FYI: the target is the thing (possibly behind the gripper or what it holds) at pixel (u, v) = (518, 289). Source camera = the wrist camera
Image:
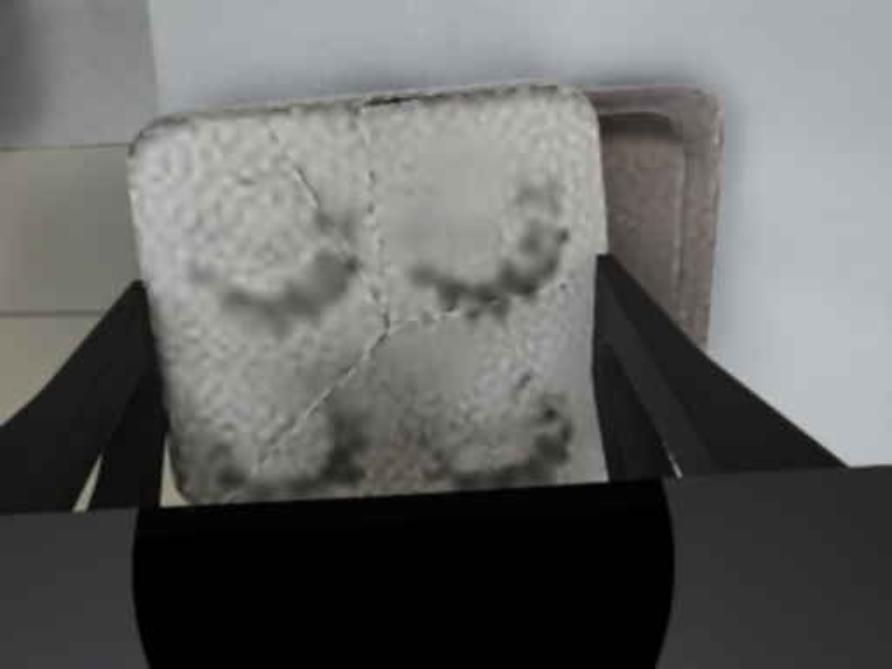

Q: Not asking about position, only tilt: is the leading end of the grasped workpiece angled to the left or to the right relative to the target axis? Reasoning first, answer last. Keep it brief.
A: Leading end at (381, 313)
10 mm back along its center line: (381, 331)
If it were straight, that would be at (377, 331)
The difference has a component of 4.6 px to the right
At about 5.87 px/mm, that's 4.6 / 5.87 = 0.8 mm
Its back end leans asin(0.8 / 10) = 5° that way, so its leading end points to the left
Answer: Left
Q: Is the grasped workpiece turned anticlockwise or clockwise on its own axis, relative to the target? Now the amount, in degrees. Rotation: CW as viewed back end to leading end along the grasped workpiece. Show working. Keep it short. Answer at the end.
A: Across its leading end, its midline runs from (157, 335) to (601, 292)
Matched to the target, that would run from (155, 321) to (600, 306)
So it's rolled about 4° anticlockwise
Answer: 4° anticlockwise
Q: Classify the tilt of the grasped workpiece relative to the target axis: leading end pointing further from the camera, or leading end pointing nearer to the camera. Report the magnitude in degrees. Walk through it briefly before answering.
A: Leading end at (381, 313)
10 mm back along its center line: (381, 331)
If it were straight, that would be at (377, 331)
The difference has a component of 0.1 px nearer to the camera
At about 5.57 px/mm, that's 0.1 / 5.57 = 0.0 mm
Its back end leans asin(0.0 / 10) = 0° that way
Answer: 0°
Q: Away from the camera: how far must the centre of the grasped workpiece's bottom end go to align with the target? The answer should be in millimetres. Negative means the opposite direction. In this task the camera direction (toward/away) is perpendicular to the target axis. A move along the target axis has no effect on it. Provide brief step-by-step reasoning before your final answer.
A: Leading end at (381, 313), target at (518, 289)
Gap along the axis ≈ 18.3 mm
Pushed straight on, it lands at (388, 286)
Its miss has a component of 1.8 px nearer to the camera
Scale that way ≈ 4.81 px/mm
Offset = 1.8 / 4.81 = 0.4 mm
Answer: 0.4
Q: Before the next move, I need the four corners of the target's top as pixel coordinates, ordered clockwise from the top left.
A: (348, 120), (693, 114), (670, 440), (364, 443)
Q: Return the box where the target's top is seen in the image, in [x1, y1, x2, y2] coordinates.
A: [348, 114, 693, 443]
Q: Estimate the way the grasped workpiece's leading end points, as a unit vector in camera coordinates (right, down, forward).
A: [-0.07, -0.32, 0.95]
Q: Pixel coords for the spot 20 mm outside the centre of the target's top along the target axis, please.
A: (526, 319)
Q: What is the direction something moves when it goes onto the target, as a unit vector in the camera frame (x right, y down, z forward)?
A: [0.01, -0.32, 0.95]
